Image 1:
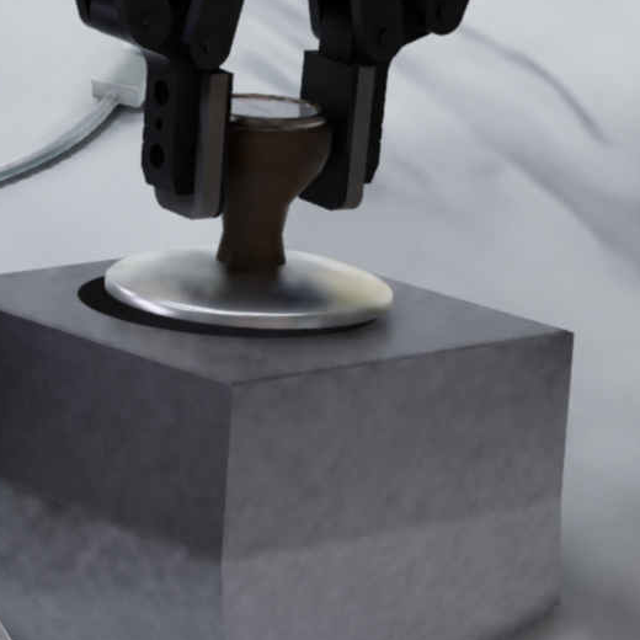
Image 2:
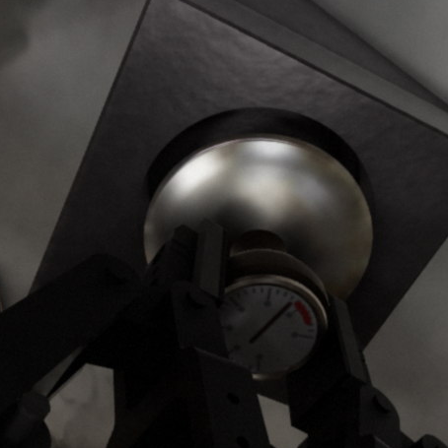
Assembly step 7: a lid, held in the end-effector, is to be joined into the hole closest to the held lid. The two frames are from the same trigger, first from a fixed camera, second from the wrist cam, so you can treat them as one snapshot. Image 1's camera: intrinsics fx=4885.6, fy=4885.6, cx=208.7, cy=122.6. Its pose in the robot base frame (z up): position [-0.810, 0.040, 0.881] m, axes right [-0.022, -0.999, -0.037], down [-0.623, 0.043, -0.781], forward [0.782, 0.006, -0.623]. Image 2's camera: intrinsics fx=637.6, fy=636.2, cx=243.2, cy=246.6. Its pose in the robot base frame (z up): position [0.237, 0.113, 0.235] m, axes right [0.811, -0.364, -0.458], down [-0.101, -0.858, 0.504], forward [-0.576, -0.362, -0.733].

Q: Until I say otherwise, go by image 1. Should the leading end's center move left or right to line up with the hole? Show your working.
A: Leading end at (248, 293), hole at (228, 301)
Gap along the axis ≈ 2.8 mm
Pushed straight in, it lands at (247, 304)
Its miss has a component of 19.2 px right
Scale that way ≈ 3.97 px/mm
Offset = 19.2 / 3.97 = 4.8 mm
Final answer: Left
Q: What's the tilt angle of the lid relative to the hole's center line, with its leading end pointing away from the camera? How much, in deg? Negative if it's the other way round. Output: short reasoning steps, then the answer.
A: Leading end at (248, 293)
30 mm back along its center line: (256, 177)
If it were straight, that would be at (256, 176)
The difference has a component of 0.2 px towards the camera
At about 0.78 px/mm, that's 0.2 / 0.78 = 0.3 mm
Its tail end leans asin(0.3 / 30) = 1° that way, so its leading end points away from the camera
Final answer: +1
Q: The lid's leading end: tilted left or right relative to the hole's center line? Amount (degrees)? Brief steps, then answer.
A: Leading end at (248, 293)
30 mm back along its center line: (256, 177)
If it were straight, that would be at (256, 176)
The difference has a component of 0.2 px right
At about 4.0 px/mm, that's 0.2 / 4.0 = 0.0 mm
Its tail end leans asin(0.0 / 30) = 0° that way
Final answer: 0°
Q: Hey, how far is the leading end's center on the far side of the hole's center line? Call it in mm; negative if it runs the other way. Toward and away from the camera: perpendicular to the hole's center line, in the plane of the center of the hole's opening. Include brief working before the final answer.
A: Image 1: leading end at (248, 293), hole at (228, 301)
Image 2: leading end at (257, 241), hole at (256, 223)
Let g be the gap along the axis, d the offset away from image 1's camera, and s the offset to the right in image 1
s ≈ 4.8 mm
In image 1 it looks 2.4 mm out along the axis: 0.98 g + 0.22 d = 2.4
In image 2 it looks 0.2 mm across the axis (right is positive): 0.96 d + 0.28 s = 0.2
Solving: g = 2.7 mm, d = -1.2 mm
Final answer: -1.2
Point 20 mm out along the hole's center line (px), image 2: (258, 254)
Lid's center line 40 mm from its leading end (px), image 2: (261, 313)
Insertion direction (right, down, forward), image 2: [-0.01, -0.49, 0.87]
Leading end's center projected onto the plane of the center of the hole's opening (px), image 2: (257, 237)
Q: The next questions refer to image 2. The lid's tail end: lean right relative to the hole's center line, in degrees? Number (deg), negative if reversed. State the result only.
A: 0
